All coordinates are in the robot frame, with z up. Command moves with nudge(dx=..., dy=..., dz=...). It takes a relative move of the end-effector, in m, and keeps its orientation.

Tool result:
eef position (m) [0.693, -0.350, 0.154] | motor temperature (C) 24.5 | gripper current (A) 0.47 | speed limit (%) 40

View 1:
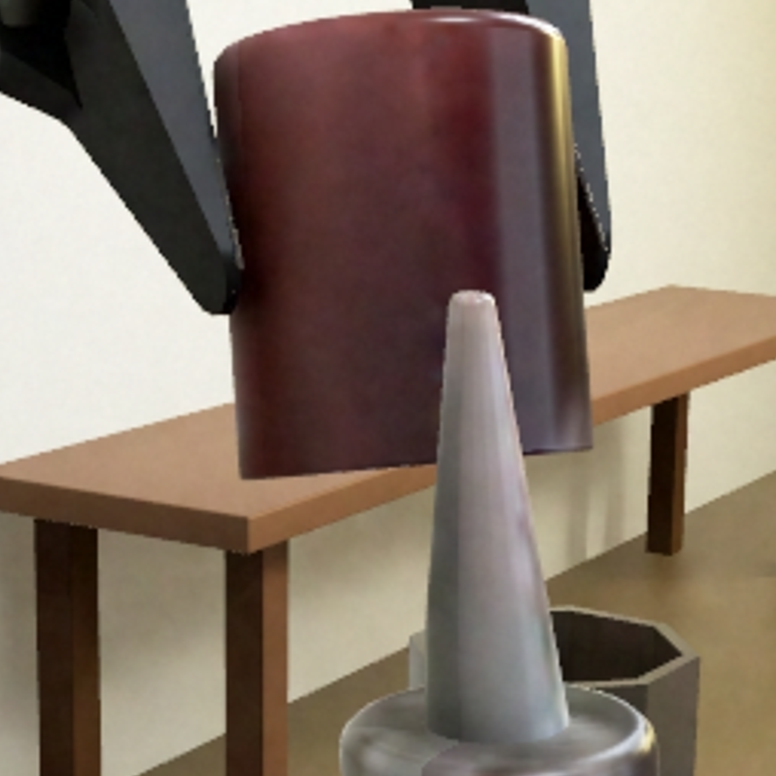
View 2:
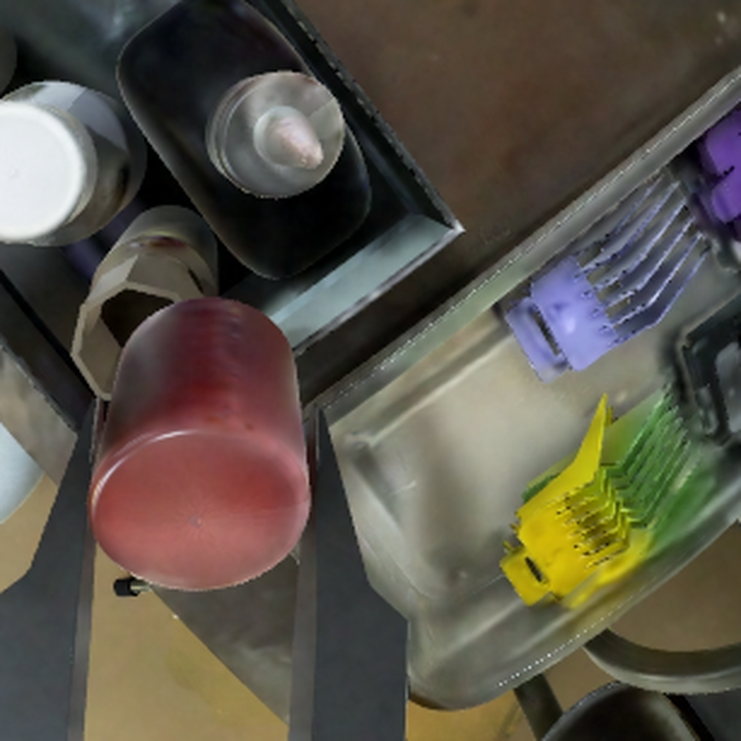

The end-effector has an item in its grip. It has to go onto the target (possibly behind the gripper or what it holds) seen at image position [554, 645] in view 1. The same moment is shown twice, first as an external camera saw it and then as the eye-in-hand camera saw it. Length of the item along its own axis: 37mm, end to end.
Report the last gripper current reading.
0.47 A
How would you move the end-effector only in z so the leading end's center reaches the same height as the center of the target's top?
nudge(dx=0.000, dy=0.000, dz=-0.018)
